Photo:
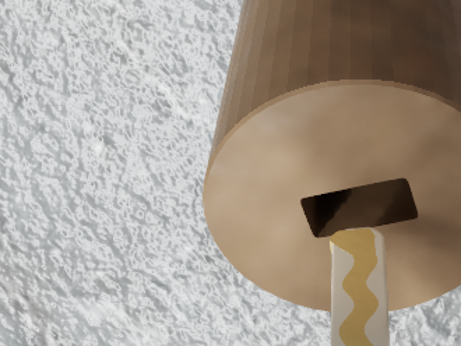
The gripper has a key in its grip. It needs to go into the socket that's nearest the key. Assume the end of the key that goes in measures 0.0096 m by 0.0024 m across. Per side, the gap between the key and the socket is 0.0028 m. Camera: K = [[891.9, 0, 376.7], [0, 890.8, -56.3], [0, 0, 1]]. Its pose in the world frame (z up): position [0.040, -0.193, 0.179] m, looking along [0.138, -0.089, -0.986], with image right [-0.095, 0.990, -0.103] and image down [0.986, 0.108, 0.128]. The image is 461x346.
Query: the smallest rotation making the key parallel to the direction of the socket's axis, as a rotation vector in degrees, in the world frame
[1, 0, 0]

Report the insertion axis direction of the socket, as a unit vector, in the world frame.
[-0.34, -0.15, -0.93]

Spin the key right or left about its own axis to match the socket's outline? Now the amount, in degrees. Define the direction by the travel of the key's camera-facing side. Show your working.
Across its leading end, its midline runs from (331, 235) to (382, 231)
Matched to the socket, that would run from (331, 238) to (381, 227)
So it's rolled about 10° right
=> left, 10 deg

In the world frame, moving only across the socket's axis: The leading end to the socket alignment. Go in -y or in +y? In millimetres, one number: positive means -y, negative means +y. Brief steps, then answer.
Move right ≈ 0.4 mm, along [-0.09, 0.99, -0.12]
Move away from the camera ≈ 0.0 mm, along [0.94, 0.04, -0.35]
y: 0.4 × 0.99 + 0.0 × 0.04 = 0.4 mm
=> -0.4
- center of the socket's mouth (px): (359, 208)
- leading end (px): (356, 233)
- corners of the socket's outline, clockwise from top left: (298, 198), (406, 176), (419, 218), (314, 239)
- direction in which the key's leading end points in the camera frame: [-0.03, -0.47, 0.88]
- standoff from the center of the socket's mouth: 4.5 mm
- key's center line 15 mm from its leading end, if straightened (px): (356, 327)
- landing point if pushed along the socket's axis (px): (356, 208)
